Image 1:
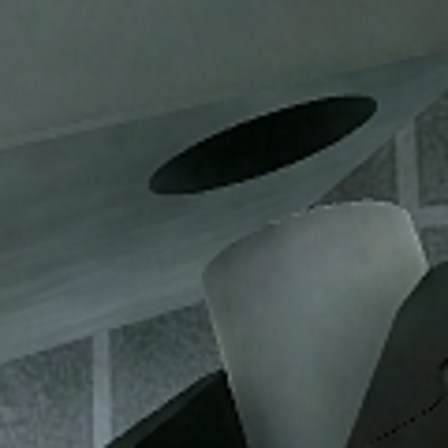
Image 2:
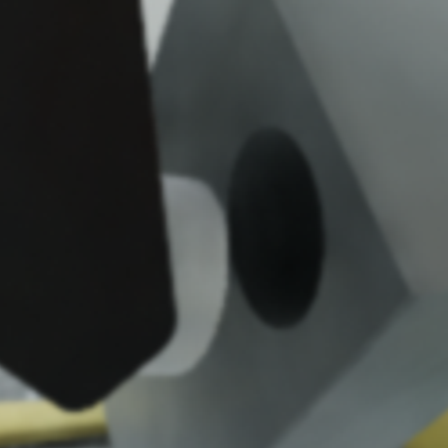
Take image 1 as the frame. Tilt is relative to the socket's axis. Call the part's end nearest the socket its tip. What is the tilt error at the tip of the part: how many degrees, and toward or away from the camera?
10° away from the camera
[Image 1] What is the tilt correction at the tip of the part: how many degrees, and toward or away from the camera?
10° toward the camera
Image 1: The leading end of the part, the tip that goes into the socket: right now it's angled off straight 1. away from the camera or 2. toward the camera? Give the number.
1
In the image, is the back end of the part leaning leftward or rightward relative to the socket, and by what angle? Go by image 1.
Leftward, 3°
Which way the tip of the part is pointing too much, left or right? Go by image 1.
It points too much to the right.
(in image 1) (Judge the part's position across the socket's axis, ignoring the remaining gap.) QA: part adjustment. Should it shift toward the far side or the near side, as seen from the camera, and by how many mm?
Near side, 4.5 mm
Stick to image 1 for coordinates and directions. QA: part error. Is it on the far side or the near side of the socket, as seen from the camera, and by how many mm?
Far side, 4.5 mm
